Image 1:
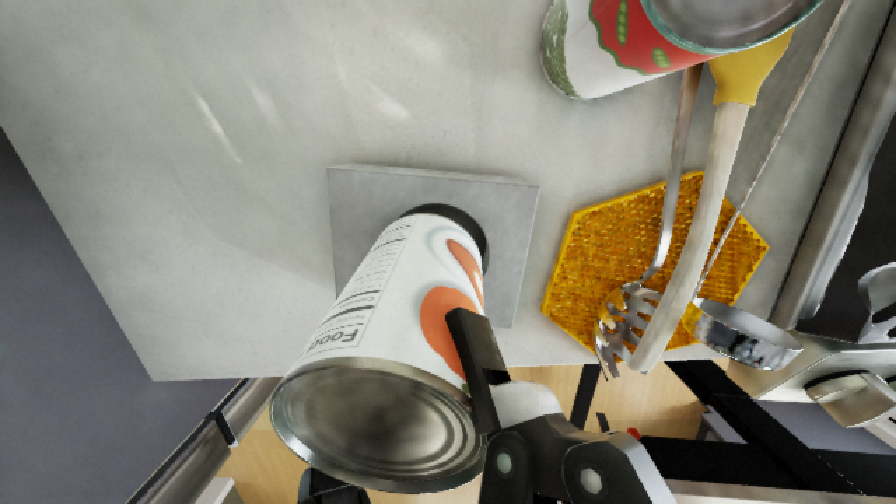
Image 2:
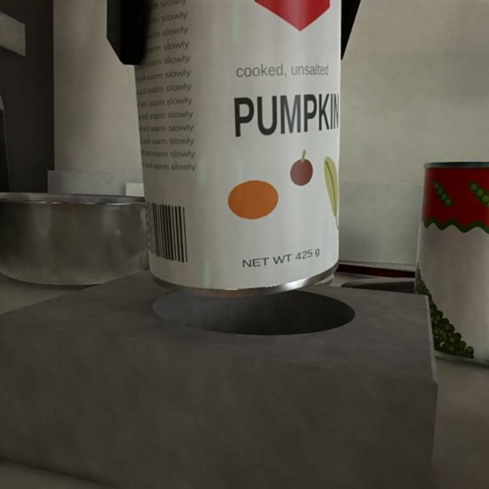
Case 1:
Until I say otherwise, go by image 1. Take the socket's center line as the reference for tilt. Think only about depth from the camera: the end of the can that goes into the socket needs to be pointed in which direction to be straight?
Away from the camera

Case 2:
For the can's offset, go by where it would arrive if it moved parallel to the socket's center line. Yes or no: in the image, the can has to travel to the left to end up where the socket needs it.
No

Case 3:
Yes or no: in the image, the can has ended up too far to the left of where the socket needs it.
Yes
